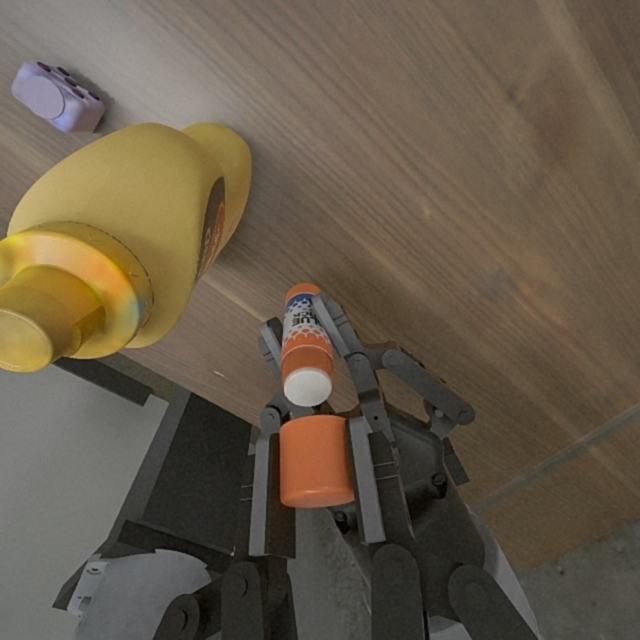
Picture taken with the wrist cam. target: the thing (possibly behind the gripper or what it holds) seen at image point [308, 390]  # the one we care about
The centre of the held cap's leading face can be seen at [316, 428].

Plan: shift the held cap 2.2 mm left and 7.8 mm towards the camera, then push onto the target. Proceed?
Not yet. That move goes the wrong way. Swing the held cap's back end 23 degrees towards the camera, pivoting on its leading end. Move the held cap 2.2 mm left and 7.8 mm away from the camera. Then slide it straight on.

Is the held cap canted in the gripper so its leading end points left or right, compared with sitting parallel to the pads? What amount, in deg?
0 degrees
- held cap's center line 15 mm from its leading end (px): [319, 470]
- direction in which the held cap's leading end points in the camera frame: [-0.08, -0.79, 0.60]
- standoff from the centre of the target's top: 30.8 mm
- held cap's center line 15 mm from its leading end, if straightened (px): [318, 462]
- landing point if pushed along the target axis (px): [312, 376]
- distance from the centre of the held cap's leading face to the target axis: 8.1 mm
